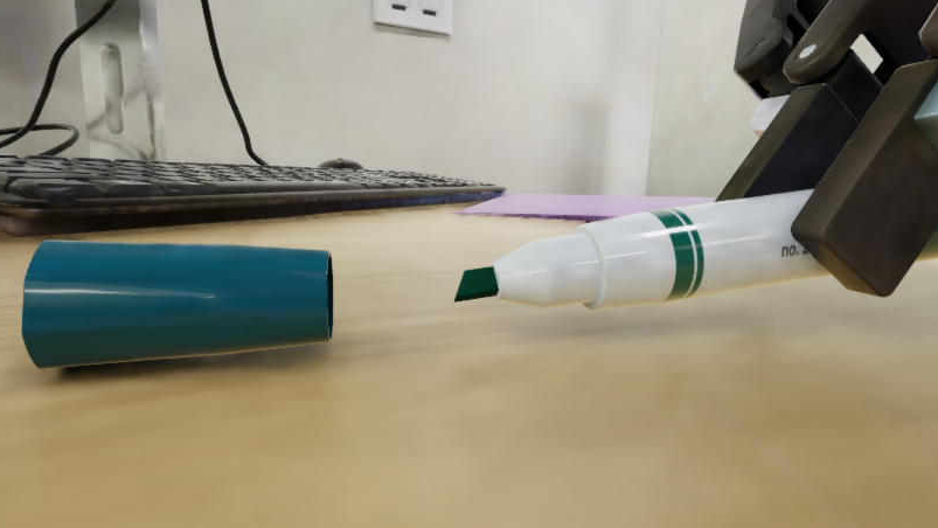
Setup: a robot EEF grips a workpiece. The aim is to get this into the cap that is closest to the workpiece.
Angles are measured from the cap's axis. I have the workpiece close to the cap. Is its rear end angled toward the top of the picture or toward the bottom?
Top

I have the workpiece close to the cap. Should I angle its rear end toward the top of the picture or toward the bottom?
Bottom

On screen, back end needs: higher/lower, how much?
Lower, 7°
